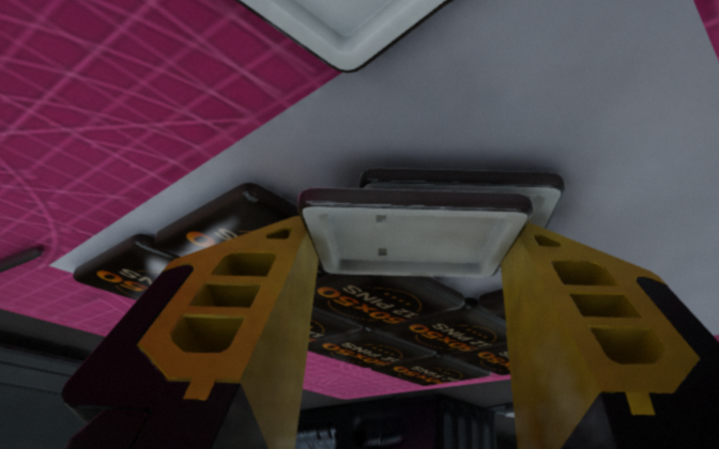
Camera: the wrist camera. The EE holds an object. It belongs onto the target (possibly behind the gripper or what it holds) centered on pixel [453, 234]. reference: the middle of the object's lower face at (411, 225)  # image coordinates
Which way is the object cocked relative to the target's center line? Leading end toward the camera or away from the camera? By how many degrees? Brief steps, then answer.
Leading end at (411, 225)
10 mm back along its center line: (411, 262)
If it were straight, that would be at (410, 260)
The difference has a component of 2.2 px away from the camera
At about 1.74 px/mm, that's 2.2 / 1.74 = 1.3 mm
Its rear end leans asin(1.3 / 10) = 7° that way, so its leading end points toward the camera
Answer: 7 degrees toward

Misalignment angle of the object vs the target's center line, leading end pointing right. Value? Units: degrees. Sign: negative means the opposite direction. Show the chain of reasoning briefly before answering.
Leading end at (411, 225)
10 mm back along its center line: (411, 262)
If it were straight, that would be at (410, 260)
The difference has a component of 0.0 px right
At about 4.06 px/mm, that's 0.0 / 4.06 = 0.0 mm
Its rear end leans asin(0.0 / 10) = 0° that way
Answer: 0

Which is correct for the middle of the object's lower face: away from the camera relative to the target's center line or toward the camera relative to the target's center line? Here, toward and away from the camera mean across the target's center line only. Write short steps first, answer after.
Leading end at (411, 225), target at (453, 234)
Gap along the axis ≈ 4.6 mm
Pushed straight on, it lands at (412, 209)
Its miss has a component of 24.5 px toward the camera
Scale that way ≈ 1.83 px/mm
Offset = 24.5 / 1.83 = 13.4 mm
Answer: toward

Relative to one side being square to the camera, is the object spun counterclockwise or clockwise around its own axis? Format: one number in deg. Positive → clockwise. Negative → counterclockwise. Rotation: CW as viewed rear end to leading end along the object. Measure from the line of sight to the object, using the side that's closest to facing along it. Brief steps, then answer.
Across its leading end, its midline runs from (319, 222) to (503, 227)
Square to the camera, that would run from (319, 223) to (504, 226)
So it's rolled about 2° clockwise
Answer: 2

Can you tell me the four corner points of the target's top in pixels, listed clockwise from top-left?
(356, 180), (571, 186), (525, 273), (367, 269)

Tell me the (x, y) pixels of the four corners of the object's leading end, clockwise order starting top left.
(305, 181), (525, 186), (488, 256), (329, 252)

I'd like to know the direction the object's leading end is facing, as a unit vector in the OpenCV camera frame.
[0.02, -0.93, 0.36]

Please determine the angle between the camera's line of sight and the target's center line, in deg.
62
